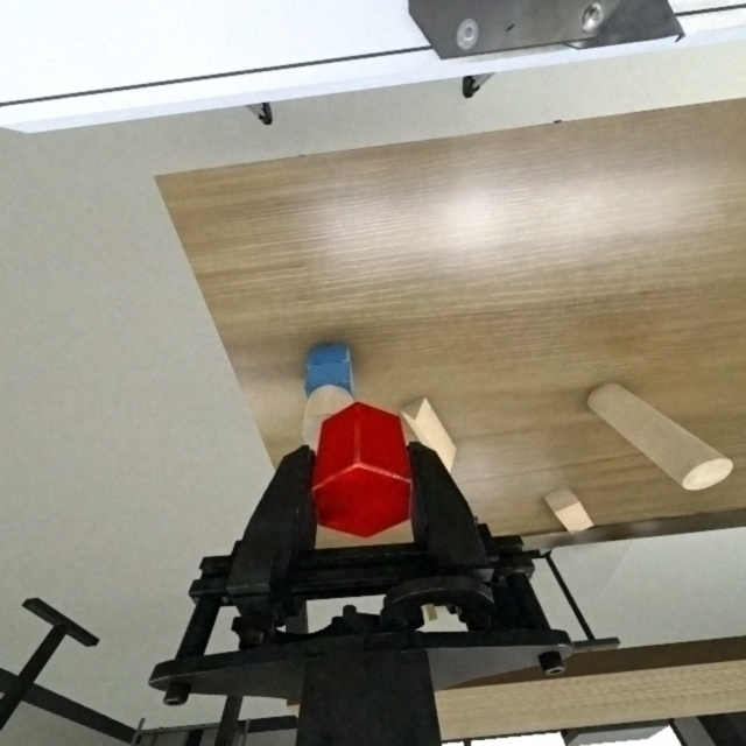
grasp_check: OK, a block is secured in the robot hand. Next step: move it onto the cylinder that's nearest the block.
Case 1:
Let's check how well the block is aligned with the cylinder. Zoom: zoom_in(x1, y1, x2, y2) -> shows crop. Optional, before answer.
zoom_in(240, 350, 470, 580)
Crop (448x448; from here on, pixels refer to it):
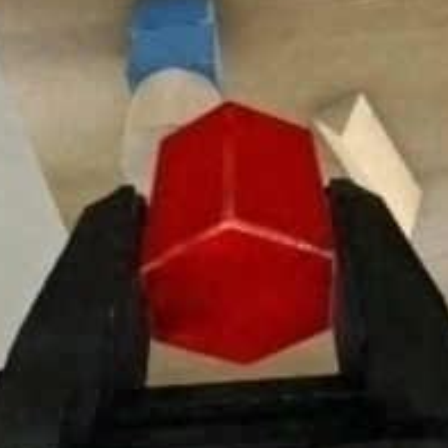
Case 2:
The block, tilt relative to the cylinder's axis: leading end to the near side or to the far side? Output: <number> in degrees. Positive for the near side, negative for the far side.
-2.4
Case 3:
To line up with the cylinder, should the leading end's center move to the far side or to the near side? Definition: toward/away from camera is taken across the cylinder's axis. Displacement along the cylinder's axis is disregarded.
far side
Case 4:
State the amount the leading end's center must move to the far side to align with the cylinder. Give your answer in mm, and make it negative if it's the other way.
13
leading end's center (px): [238, 167]
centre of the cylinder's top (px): [170, 164]
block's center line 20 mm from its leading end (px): [238, 225]
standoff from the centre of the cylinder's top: 14 mm
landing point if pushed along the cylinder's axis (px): [237, 133]
